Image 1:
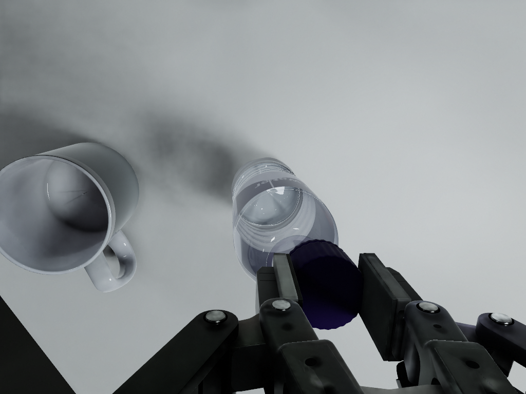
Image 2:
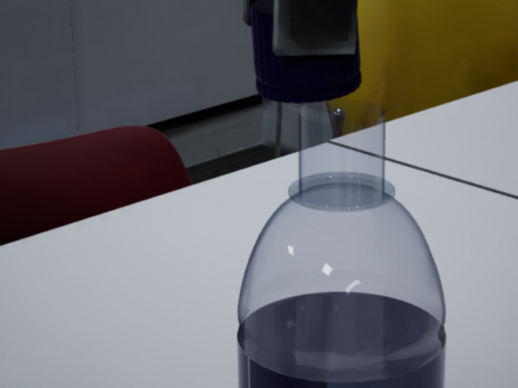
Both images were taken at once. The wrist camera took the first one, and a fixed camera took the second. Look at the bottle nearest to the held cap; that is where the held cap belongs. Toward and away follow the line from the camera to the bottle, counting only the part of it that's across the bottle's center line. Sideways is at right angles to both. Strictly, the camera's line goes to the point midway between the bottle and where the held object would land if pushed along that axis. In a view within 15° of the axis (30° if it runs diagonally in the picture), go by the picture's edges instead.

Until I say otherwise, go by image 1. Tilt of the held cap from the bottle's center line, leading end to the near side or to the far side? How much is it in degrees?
far side, 4.4 degrees
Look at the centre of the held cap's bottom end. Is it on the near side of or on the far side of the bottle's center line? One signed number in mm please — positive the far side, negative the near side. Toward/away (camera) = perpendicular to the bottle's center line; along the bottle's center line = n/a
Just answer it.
-7
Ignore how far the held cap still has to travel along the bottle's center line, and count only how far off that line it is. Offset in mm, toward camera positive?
7 mm
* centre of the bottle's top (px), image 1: (296, 265)
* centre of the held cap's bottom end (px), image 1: (315, 272)
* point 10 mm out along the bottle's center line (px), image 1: (300, 272)
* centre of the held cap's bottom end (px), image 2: (309, 87)
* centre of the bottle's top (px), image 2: (341, 188)
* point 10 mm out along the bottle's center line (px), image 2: (341, 156)
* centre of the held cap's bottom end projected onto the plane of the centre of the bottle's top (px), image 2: (309, 188)
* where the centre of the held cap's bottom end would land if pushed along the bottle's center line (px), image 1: (303, 248)
